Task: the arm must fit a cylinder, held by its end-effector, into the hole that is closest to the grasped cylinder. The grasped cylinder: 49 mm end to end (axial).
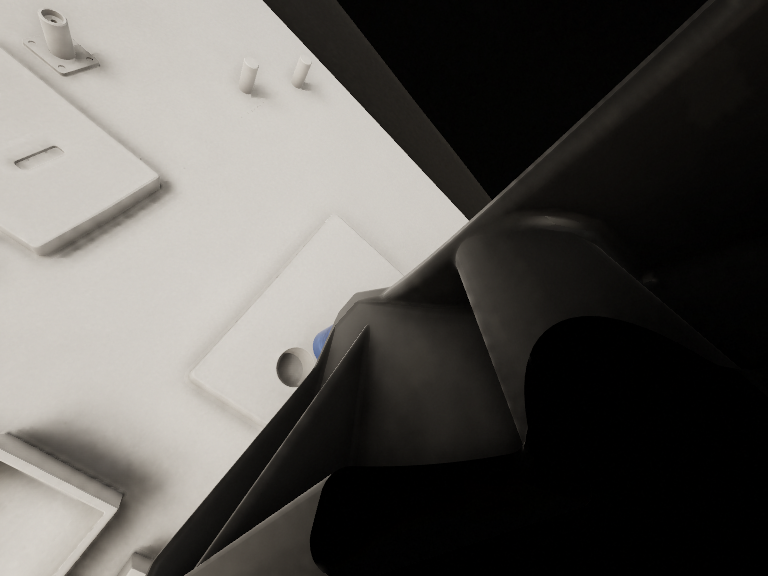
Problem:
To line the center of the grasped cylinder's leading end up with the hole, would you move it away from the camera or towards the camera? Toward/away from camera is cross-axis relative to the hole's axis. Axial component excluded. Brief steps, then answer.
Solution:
Leading end at (329, 348), hole at (296, 366)
Gap along the axis ≈ 13.6 mm
Pushed straight in, it lands at (317, 353)
Its miss has a component of 24.6 px away from the camera
Scale that way ≈ 2.19 px/mm
Offset = 24.6 / 2.19 = 11.2 mm
So: Towards

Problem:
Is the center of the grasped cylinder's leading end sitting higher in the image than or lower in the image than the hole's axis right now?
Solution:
Higher
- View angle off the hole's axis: 19°
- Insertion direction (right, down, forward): [-0.55, 0.32, 0.77]
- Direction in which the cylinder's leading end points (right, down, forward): [-0.54, 0.33, 0.77]
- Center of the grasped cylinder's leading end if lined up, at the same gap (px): (307, 362)
